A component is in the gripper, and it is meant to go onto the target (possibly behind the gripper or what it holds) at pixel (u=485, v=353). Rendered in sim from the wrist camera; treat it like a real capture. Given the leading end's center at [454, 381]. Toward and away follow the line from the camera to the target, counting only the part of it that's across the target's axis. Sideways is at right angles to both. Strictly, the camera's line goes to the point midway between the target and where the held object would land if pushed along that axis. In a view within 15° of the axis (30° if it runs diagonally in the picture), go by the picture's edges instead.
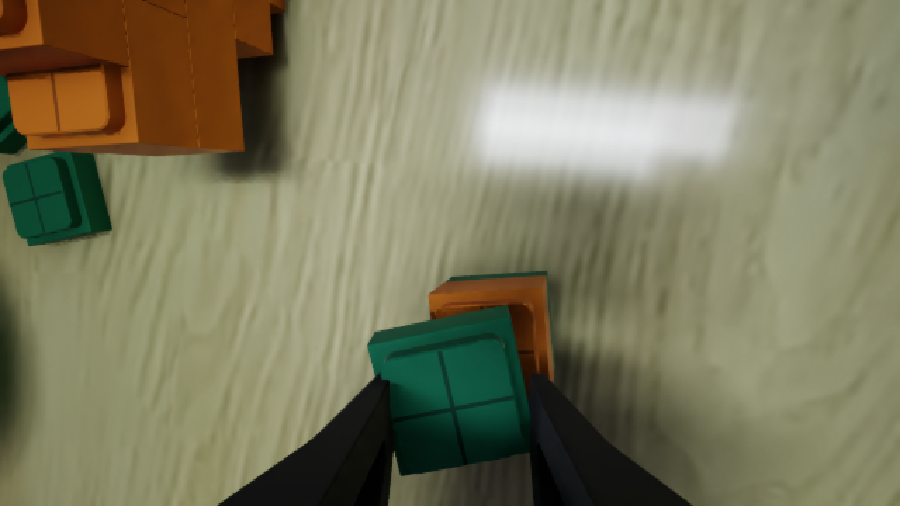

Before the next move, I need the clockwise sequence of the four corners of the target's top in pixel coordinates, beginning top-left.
[432, 306], [532, 301], [540, 401], [442, 401]
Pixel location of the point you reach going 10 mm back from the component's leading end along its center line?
[453, 400]
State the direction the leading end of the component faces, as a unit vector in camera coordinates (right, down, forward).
[0.03, -0.16, 0.99]
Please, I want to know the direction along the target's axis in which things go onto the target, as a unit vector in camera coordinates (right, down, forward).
[0.23, -0.13, 0.96]
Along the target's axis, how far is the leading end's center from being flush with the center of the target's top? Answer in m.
0.0175 m
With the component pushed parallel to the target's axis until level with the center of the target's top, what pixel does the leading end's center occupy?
[469, 357]
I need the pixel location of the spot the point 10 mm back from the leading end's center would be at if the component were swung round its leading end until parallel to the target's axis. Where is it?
[444, 398]
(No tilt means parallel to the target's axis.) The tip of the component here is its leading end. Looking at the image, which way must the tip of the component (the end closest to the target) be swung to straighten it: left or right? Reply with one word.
right
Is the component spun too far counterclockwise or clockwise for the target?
Counterclockwise
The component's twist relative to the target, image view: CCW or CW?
CCW
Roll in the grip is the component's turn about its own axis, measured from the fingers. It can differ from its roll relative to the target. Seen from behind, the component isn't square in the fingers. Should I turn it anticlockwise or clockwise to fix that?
clockwise
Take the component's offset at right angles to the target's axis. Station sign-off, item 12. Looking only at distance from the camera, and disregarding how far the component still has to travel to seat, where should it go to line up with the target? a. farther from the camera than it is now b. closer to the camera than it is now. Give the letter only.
b
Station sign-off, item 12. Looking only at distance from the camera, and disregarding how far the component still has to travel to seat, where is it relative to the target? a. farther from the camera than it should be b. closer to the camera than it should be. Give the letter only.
a
